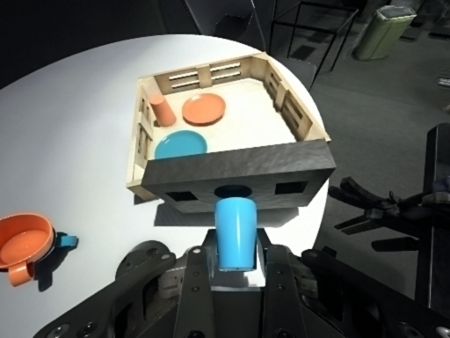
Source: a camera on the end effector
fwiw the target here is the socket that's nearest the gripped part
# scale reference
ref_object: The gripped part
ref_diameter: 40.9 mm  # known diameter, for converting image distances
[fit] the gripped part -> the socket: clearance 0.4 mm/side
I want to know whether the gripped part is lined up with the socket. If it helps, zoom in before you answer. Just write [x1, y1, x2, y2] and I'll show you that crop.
[160, 130, 300, 270]
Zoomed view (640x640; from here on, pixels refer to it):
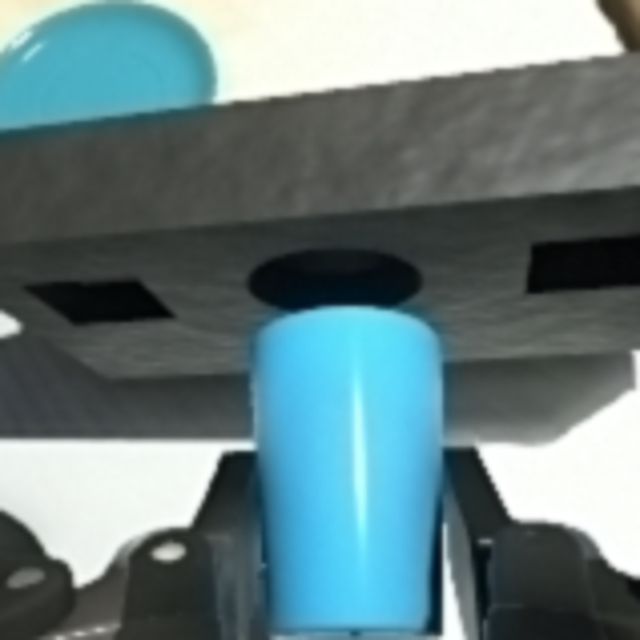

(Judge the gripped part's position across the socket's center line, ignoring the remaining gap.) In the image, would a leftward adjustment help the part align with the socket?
Yes

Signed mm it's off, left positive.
-2 mm

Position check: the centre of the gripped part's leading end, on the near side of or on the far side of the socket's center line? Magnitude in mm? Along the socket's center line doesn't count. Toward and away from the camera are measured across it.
Unclear from this view: somewhere between 12 mm to the near side and 1 mm to the near side. A closer look or another angle would help.

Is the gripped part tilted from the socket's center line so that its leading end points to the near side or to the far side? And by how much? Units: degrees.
Far side, 7 degrees

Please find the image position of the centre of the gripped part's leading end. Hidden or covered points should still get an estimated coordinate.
(344, 349)

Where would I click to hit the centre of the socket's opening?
(334, 285)

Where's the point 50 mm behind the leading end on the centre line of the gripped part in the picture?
(354, 616)

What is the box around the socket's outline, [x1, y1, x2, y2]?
[246, 248, 423, 315]

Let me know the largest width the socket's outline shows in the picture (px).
177 px

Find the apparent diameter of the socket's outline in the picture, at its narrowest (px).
67 px

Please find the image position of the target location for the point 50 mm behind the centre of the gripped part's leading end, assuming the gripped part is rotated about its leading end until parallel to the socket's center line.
(352, 618)

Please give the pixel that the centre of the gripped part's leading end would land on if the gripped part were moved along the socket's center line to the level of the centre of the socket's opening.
(342, 274)
